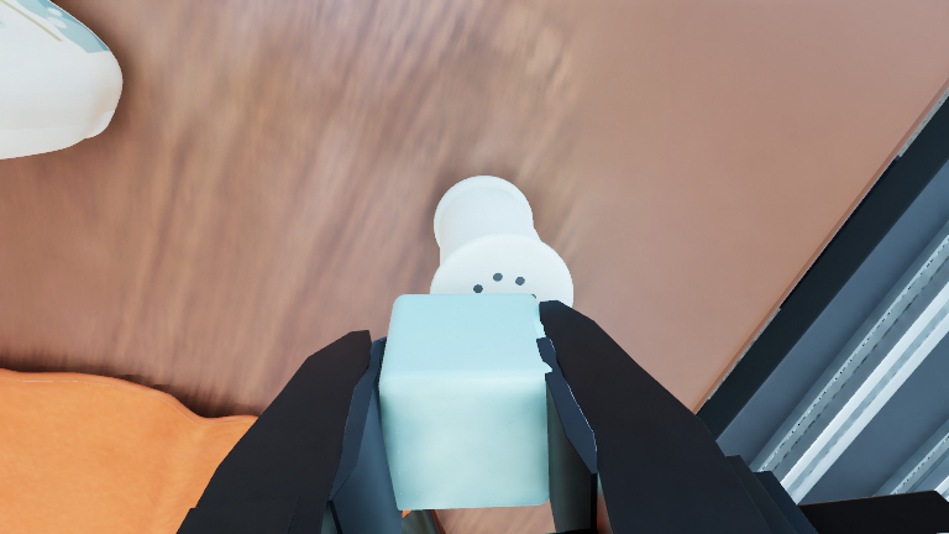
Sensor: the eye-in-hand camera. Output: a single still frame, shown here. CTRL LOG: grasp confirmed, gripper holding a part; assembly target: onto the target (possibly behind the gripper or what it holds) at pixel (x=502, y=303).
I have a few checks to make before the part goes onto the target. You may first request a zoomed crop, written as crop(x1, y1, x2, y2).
crop(280, 174, 640, 534)
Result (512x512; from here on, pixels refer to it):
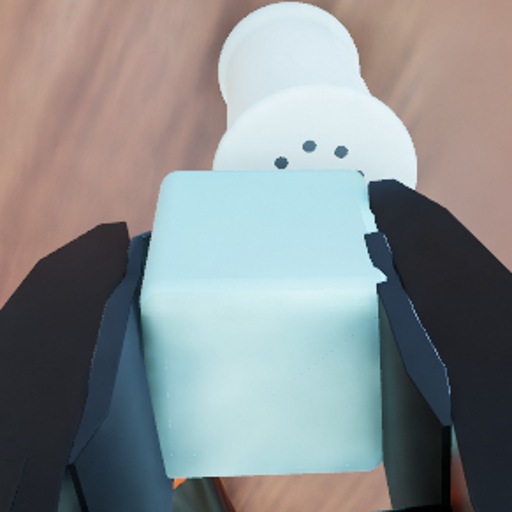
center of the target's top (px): (315, 183)
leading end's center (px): (262, 248)
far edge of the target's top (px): (327, 269)
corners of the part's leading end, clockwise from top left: (161, 165), (364, 163), (350, 321), (170, 325)
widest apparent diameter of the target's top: 208 px
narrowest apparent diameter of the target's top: 182 px
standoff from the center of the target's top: 10.5 mm
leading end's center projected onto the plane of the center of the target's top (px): (259, 207)
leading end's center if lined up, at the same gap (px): (325, 222)

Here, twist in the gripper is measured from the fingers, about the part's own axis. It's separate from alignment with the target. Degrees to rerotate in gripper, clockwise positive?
-6°

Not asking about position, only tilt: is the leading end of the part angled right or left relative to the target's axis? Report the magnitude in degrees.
right, 1°

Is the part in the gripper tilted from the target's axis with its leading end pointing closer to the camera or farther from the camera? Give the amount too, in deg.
closer, 1°

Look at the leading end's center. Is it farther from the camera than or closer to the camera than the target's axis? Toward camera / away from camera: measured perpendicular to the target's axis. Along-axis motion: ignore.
farther

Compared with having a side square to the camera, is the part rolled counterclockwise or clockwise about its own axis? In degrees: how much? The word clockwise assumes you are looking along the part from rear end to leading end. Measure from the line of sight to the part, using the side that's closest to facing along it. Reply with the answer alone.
clockwise, 4°
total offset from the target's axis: 8.9 mm
